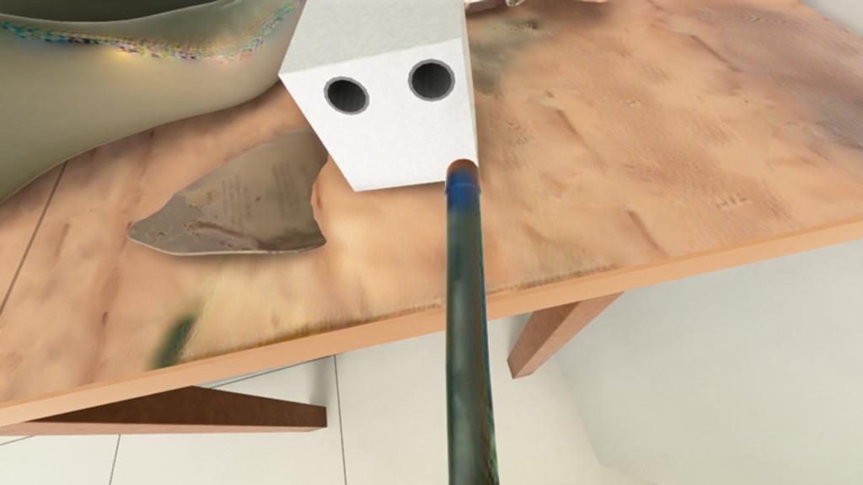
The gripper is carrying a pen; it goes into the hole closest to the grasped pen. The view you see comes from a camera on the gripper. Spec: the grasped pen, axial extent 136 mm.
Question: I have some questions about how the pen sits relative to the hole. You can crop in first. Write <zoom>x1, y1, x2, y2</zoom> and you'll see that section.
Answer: <zoom>280, 0, 590, 310</zoom>
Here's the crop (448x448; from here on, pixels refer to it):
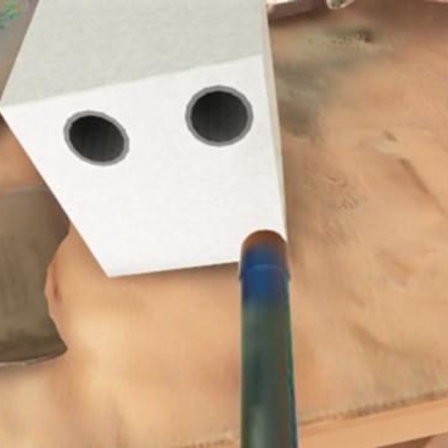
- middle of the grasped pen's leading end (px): (263, 240)
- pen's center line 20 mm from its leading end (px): (266, 338)
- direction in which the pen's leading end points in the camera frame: [0.02, -0.87, 0.49]
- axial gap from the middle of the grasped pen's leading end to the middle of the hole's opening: 31 mm
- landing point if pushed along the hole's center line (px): (259, 126)
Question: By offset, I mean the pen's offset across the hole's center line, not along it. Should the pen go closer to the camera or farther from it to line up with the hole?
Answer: Closer
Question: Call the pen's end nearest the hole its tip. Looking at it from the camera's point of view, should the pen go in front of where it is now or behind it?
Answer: front
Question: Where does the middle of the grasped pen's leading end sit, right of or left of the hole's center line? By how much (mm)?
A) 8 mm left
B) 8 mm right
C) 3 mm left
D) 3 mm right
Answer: B
